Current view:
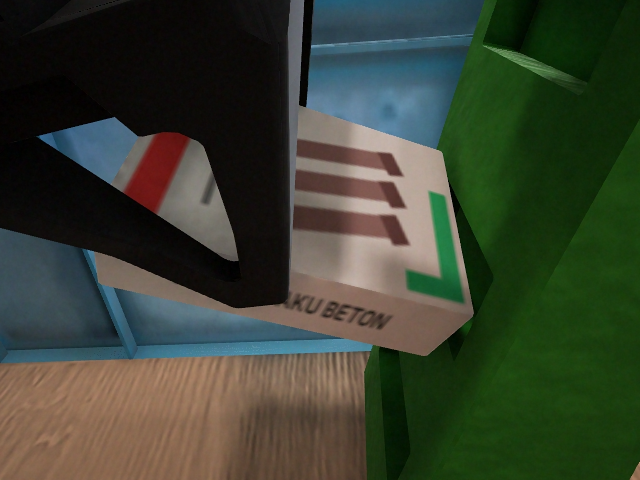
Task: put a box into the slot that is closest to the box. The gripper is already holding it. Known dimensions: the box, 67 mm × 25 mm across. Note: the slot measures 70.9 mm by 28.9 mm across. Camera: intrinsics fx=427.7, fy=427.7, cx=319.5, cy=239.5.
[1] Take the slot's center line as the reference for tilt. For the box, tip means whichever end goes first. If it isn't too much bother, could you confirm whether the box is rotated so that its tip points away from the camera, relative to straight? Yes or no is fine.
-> Yes
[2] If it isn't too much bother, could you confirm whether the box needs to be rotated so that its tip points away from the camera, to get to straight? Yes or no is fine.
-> No
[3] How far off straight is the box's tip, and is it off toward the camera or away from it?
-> 9°, away from the camera
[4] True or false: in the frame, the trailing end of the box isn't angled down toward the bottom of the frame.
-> True
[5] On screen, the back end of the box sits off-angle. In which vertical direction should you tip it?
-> Down
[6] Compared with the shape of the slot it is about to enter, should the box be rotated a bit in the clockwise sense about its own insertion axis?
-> No
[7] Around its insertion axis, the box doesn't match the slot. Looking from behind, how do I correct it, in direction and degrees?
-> Counter-clockwise by 17°
